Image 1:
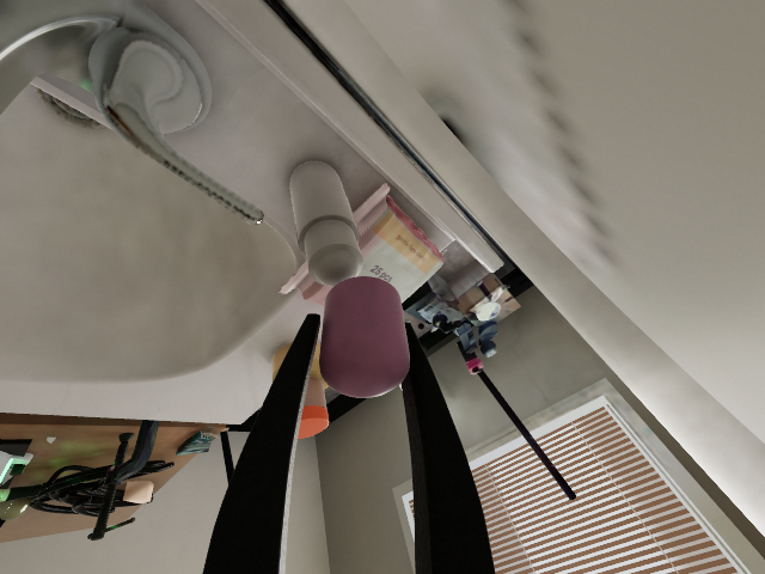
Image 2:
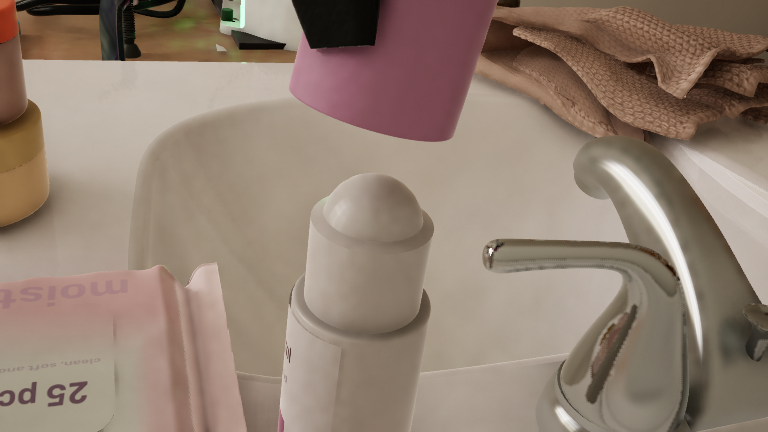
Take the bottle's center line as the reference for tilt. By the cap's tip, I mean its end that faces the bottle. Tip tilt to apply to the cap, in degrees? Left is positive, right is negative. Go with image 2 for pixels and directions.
-9°
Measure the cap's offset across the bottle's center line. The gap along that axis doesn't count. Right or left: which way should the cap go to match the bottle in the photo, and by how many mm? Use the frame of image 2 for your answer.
Right, 3 mm
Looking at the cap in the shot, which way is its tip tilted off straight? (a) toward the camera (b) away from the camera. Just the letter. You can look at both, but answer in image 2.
a
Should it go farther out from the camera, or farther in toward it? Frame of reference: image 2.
Farther out from the camera, 7 mm.
